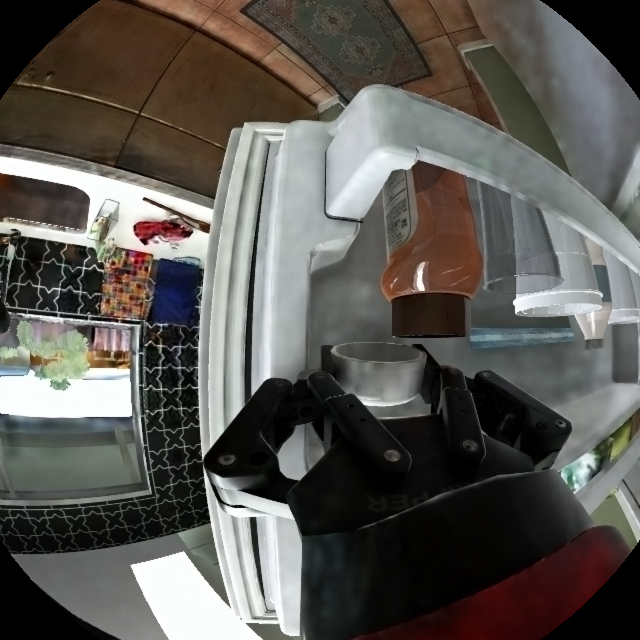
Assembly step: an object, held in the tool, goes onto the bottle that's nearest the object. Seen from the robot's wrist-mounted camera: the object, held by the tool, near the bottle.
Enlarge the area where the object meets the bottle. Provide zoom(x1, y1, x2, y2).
zoom(170, 150, 510, 490)
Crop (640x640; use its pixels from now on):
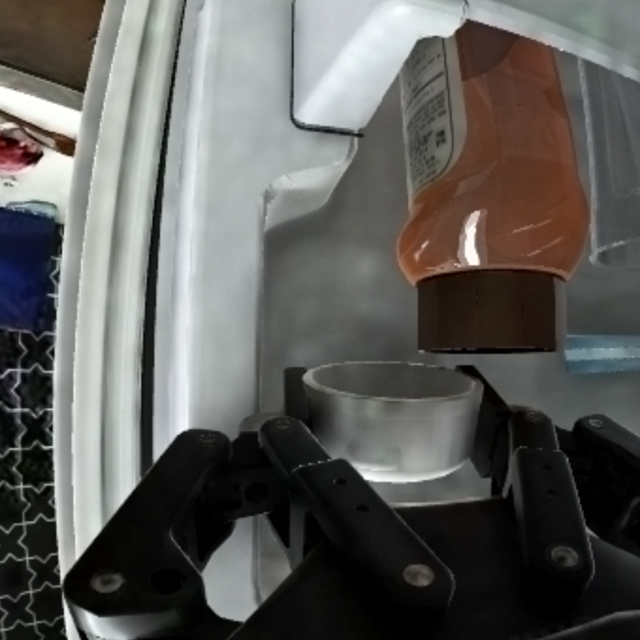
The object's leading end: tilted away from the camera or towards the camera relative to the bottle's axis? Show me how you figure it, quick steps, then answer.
If it were straight, the object would be seen about 91° from end-on
It's seen about 102° from end-on
Its tail end leans 102 - 91 = 11° away from the camera, so its leading end points towards the camera
So: towards
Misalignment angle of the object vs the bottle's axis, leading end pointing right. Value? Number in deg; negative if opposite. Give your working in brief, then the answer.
Leading end at (393, 377)
20 mm back along its center line: (389, 441)
If it were straight, that would be at (391, 444)
The difference has a component of 3.9 px left
At about 3.26 px/mm, that's 3.9 / 3.26 = 1.2 mm
Its tail end leans asin(1.2 / 20) = 3° that way, so its leading end points right
So: +3
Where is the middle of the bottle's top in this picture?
(491, 352)
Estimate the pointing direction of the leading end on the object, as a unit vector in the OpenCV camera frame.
[0.02, -0.99, -0.10]
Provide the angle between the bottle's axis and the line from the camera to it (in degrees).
88 deg
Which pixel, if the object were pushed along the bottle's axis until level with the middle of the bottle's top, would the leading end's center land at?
(393, 351)
